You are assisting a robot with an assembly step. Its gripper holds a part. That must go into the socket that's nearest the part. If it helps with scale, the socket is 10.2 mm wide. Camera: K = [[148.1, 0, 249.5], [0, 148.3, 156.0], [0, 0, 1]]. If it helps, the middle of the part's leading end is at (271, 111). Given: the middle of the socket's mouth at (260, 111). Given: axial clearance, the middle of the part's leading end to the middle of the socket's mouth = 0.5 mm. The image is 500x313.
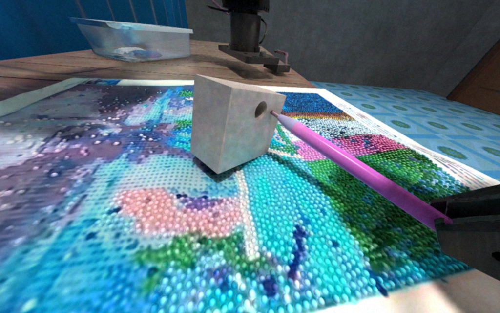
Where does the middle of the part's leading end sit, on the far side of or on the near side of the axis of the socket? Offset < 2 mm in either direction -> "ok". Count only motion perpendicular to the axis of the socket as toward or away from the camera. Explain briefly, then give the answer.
Leading end at (271, 111), socket at (260, 111)
Gap along the axis ≈ 0.5 mm
Pushed straight in, it lands at (270, 111)
Its miss has a component of 9.1 px to the far side
Scale that way ≈ 0.9 px/mm
Offset = 9.1 / 0.9 = 10.1 mm
So: Far side
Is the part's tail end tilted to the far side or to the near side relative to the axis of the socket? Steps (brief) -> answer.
If it were straight, the part would be seen about 62° from end-on
It's seen about 66° from end-on
Its tail end leans 66 - 62 = 4° to the far side, so its leading end points to the near side
So: Far side
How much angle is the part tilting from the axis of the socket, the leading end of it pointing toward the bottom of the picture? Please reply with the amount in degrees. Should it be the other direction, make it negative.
-10
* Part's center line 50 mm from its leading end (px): (352, 165)
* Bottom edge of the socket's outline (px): (257, 120)
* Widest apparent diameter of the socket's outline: 20 px
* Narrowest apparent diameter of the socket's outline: 10 px
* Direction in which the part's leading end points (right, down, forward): [-0.72, -0.61, 0.34]
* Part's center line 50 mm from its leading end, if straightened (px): (366, 150)
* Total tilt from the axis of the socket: 11°
